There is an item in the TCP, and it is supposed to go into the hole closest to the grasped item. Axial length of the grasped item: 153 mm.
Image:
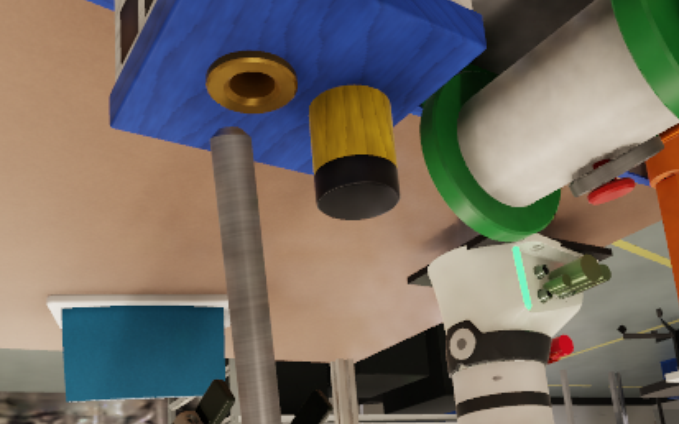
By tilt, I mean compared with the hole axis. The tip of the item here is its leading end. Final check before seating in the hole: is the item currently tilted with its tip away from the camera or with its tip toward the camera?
It is tilted with its tip 20° toward the camera.
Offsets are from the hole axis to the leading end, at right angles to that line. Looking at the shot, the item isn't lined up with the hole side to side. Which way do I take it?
Right
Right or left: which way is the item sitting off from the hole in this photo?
left
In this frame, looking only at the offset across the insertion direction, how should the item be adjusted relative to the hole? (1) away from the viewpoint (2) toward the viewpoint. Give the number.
2
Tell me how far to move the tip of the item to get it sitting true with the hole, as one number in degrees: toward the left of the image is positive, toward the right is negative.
-3°
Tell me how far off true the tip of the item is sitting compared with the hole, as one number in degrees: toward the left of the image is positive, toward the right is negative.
3°
